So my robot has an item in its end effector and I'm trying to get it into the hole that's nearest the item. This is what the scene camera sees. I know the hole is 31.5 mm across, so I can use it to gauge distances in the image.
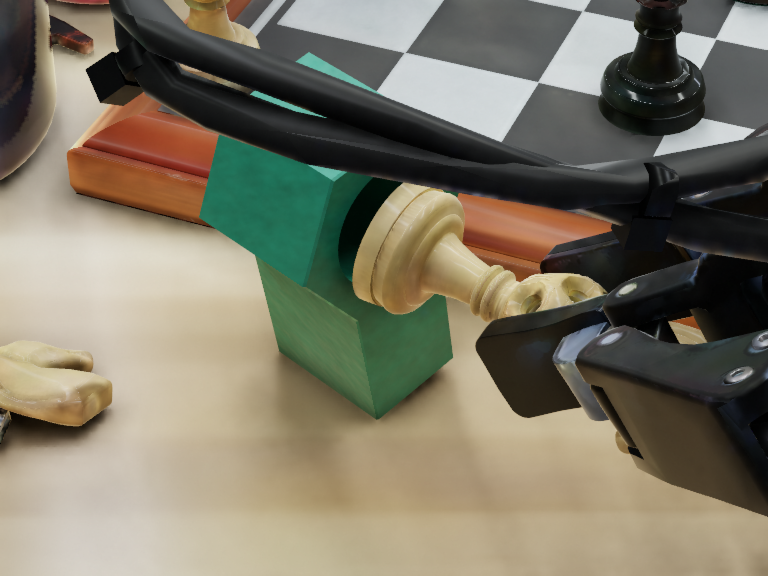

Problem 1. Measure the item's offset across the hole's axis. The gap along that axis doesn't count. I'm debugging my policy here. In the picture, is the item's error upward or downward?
Downward
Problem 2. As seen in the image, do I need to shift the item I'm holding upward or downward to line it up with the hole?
upward
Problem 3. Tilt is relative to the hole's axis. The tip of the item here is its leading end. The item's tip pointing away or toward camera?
toward
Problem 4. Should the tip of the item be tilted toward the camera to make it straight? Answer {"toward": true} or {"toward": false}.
{"toward": false}
